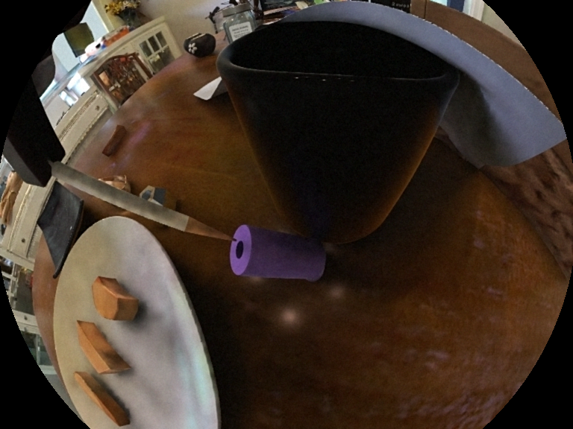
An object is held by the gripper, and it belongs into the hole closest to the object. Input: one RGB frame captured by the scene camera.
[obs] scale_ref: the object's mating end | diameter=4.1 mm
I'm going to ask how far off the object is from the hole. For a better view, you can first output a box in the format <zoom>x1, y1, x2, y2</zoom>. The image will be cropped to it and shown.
<zoom>170, 210, 270, 310</zoom>
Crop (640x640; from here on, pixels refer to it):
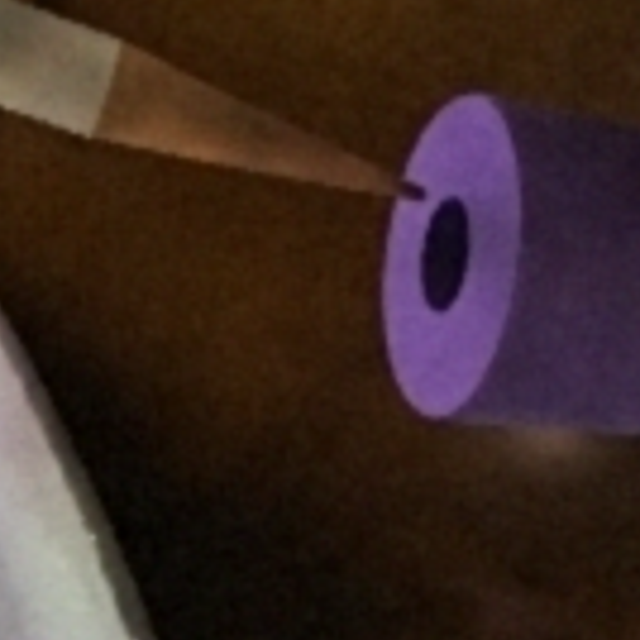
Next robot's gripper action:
Swing the object's back end 7.3 degrees toward the bottom of the picture, pivoting on its leading end. Shift the object 3.4 mm toward the bottom of the picture. Then push it straight in.
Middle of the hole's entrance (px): x=444, y=254
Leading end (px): x=424, y=195
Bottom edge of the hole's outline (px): x=436, y=312
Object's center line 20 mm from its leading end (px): x=117, y=92
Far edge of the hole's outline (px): x=422, y=249
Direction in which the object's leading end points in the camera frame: [0.78, 0.34, 0.53]
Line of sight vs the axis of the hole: 66.5 degrees
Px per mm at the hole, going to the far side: 6.4
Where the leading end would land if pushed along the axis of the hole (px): x=450, y=200
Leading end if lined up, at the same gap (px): x=417, y=250
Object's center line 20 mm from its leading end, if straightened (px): x=107, y=136
